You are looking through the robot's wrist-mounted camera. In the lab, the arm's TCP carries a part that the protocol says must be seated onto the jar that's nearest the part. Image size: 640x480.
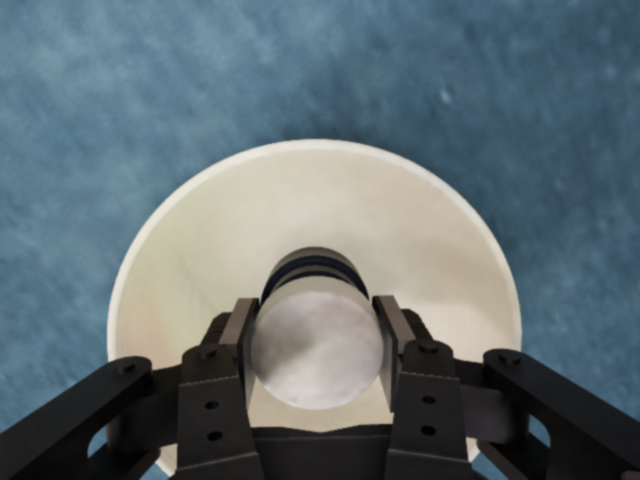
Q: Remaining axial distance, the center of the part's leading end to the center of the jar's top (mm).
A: 5.6 mm
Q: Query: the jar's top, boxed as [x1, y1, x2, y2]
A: [264, 273, 365, 369]
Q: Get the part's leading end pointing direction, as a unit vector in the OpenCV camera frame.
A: [-0.03, -0.29, 0.96]
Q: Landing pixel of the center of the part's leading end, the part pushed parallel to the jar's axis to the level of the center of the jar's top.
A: (316, 326)
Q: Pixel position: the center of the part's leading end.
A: (316, 333)
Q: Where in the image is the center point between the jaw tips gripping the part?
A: (316, 329)
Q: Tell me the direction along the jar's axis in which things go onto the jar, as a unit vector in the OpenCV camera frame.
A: [-0.03, -0.18, 0.98]
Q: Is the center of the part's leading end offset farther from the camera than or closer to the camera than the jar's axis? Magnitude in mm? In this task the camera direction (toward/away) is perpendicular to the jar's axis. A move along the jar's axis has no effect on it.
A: 1.6 mm farther
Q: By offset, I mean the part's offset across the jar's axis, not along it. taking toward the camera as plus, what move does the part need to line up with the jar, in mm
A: +1.6 mm
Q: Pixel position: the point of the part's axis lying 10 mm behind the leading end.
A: (317, 349)
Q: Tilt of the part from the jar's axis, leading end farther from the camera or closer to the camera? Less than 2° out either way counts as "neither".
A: Closer
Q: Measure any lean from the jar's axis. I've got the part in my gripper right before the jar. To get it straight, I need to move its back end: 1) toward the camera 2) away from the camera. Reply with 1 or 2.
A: 1
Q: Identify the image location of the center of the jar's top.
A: (315, 322)
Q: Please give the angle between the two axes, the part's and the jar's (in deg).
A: 7
